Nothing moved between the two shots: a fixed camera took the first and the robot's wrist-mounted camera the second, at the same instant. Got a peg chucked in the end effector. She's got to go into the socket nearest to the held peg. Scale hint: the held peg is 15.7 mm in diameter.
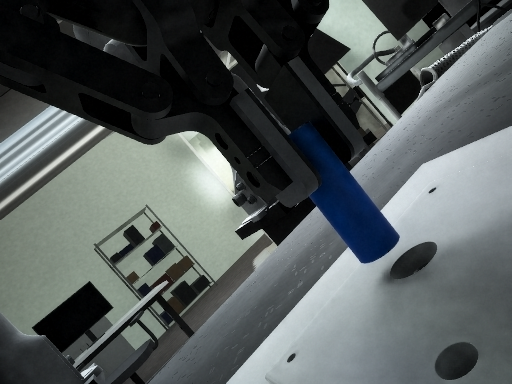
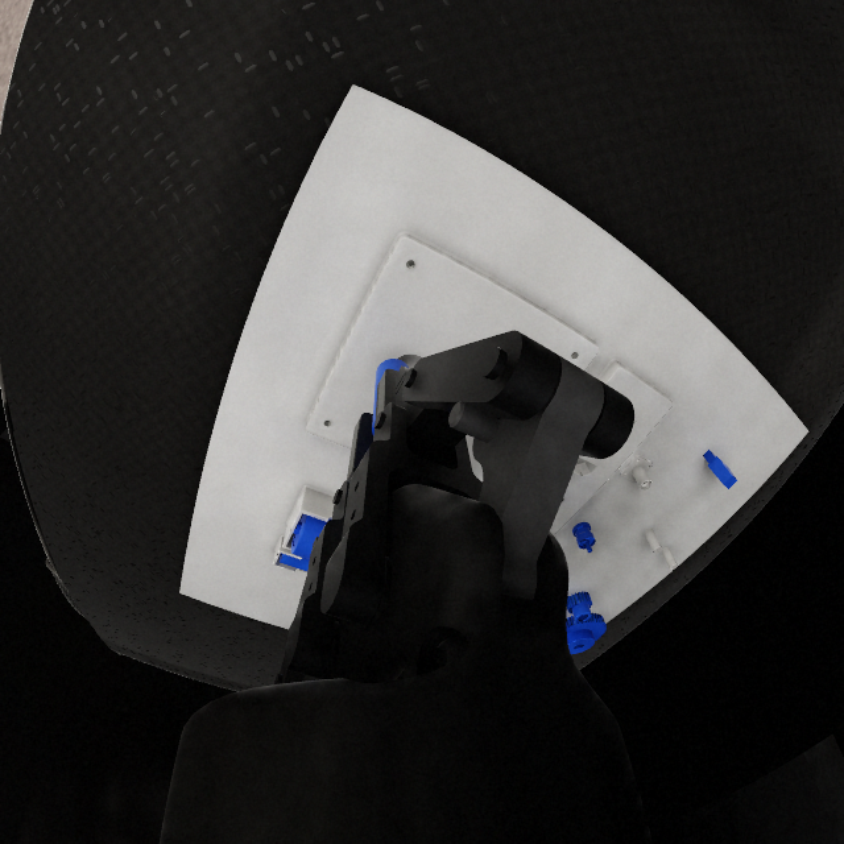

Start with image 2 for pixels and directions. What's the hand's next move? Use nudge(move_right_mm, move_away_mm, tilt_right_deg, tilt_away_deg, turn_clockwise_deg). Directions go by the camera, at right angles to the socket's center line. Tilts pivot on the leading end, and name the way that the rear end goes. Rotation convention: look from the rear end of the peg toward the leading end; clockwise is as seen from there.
nudge(7.9, 2.1, -1, 4, 0)
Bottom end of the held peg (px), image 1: (380,249)
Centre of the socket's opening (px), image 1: (412,259)
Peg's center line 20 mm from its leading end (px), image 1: (343,202)
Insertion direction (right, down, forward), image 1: [0.66, 0.75, 0.02]
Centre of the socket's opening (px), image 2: (410,371)
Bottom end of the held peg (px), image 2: (393,374)
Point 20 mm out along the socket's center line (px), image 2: (411,392)
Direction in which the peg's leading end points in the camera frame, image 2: [-0.07, -0.50, 0.86]
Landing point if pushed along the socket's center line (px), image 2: (393,367)
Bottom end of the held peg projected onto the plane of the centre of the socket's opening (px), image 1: (393,264)
